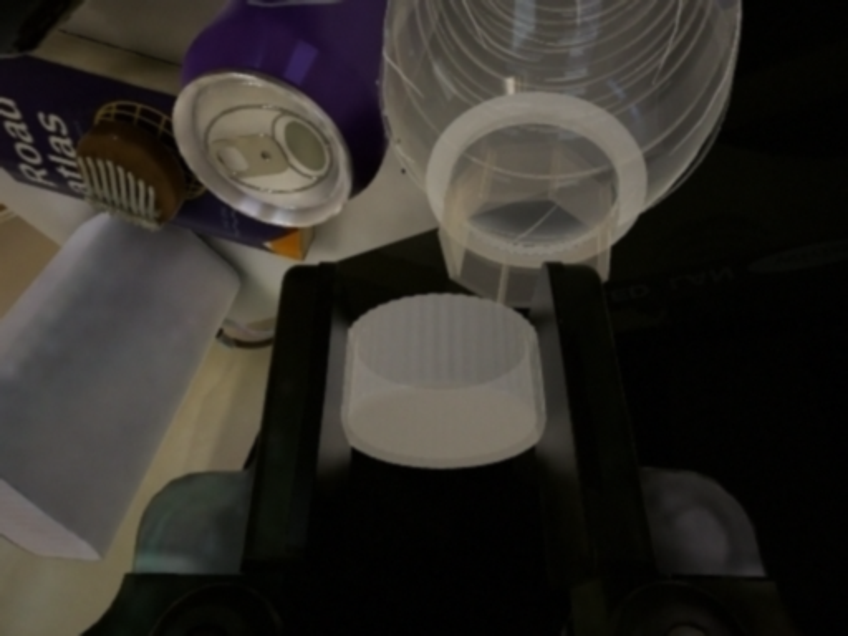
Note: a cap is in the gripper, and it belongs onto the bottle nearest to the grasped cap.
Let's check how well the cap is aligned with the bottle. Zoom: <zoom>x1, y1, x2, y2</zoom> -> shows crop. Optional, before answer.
<zoom>240, 90, 670, 520</zoom>
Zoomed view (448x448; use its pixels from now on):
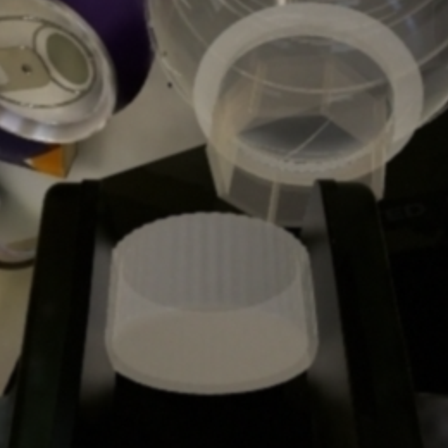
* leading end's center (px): (209, 271)
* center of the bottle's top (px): (295, 174)
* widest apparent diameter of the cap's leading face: 203 px
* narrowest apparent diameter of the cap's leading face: 106 px
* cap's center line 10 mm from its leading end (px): (209, 335)
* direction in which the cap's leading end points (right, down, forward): [0.01, -0.82, 0.57]
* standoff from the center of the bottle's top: 8 mm
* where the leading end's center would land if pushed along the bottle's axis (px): (218, 228)
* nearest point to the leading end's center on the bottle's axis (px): (289, 221)
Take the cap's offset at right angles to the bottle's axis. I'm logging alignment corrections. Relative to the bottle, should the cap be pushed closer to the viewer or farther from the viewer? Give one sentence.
It should be pushed closer to the viewer.
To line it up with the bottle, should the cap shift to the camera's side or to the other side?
the camera's side
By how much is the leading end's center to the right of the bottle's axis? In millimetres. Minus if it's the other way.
-9
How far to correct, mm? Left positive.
-9 mm
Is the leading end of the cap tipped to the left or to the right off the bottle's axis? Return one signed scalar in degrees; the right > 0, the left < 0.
-11
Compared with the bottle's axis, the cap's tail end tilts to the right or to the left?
right
